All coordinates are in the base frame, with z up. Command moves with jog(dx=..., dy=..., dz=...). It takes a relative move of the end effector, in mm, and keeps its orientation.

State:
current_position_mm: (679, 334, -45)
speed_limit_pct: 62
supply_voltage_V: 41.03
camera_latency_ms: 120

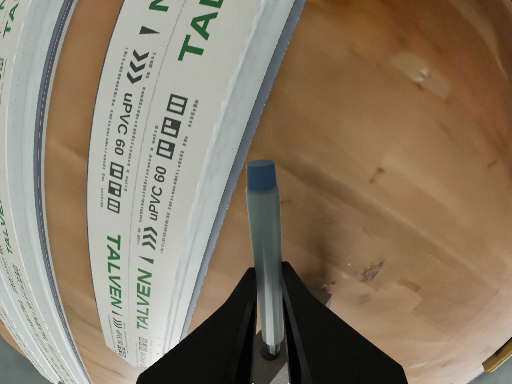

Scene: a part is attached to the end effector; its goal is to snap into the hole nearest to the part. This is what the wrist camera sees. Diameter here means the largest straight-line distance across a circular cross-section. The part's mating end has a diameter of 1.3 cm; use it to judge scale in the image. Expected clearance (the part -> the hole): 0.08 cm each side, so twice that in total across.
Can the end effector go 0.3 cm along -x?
jog(dx=-3, dy=0, dz=0)
